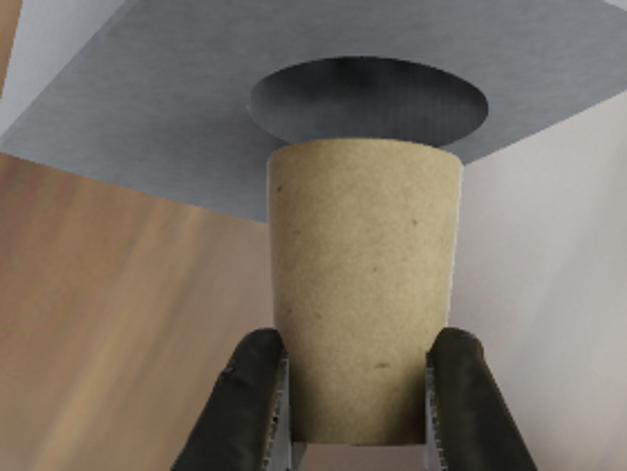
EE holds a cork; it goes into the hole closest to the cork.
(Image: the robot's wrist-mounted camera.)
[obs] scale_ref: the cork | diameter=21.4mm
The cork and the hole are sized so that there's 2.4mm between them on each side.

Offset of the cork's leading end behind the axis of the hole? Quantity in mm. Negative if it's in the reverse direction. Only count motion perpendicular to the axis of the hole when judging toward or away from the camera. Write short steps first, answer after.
Leading end at (364, 163), hole at (367, 111)
Gap along the axis ≈ 4.9 mm
Pushed straight in, it lands at (365, 123)
Its miss has a component of 11.1 px away from the viewer
Scale that way ≈ 3.62 px/mm
Offset = 11.1 / 3.62 = 3.1 mm
Final answer: +3.1
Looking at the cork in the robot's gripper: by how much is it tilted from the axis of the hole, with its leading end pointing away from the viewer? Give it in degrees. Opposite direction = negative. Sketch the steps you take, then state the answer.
If it were straight, the cork would be seen about 69° from end-on
It's seen about 75° from end-on
Its rear end leans 75 - 69 = 6° away from the viewer, so its leading end points toward the viewer
Final answer: -6
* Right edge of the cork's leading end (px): (462, 165)
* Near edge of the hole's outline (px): (368, 56)
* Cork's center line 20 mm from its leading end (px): (360, 345)
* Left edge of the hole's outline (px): (246, 107)
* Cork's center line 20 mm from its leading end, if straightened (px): (359, 343)
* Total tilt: 6 degrees
